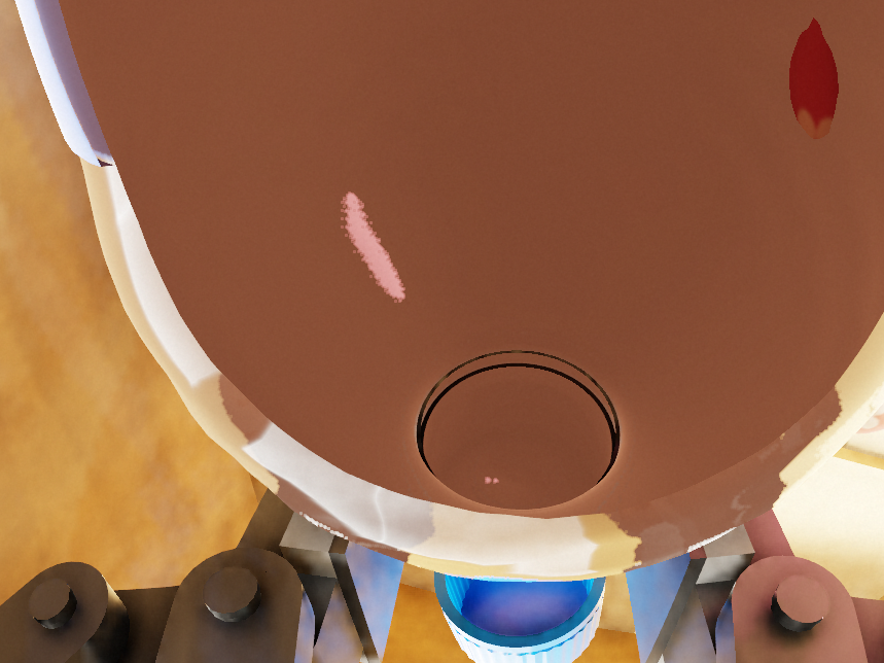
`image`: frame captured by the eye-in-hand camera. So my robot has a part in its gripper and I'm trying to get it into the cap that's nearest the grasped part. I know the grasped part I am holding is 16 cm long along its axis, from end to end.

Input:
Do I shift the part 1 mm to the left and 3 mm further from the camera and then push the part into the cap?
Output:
No. That move goes the wrong way. Tilt the part's back end 5° to the left and 12° further from the camera, pivoting on its leading end. Shift the part 1 mm to the left and 3 mm nearer to the camera. Then slide it straight in.

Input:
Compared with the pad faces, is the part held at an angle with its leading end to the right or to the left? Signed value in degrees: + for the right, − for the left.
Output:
-1
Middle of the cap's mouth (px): (519, 568)
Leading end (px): (514, 500)
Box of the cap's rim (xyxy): [444, 509, 594, 636]
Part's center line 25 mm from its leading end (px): (520, 404)
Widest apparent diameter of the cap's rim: 151 px
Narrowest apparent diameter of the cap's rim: 125 px
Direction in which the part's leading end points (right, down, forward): [0.04, 0.67, 0.74]
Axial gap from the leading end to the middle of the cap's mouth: 15 mm
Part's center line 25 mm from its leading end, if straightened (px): (497, 375)
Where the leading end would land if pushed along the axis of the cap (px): (521, 551)
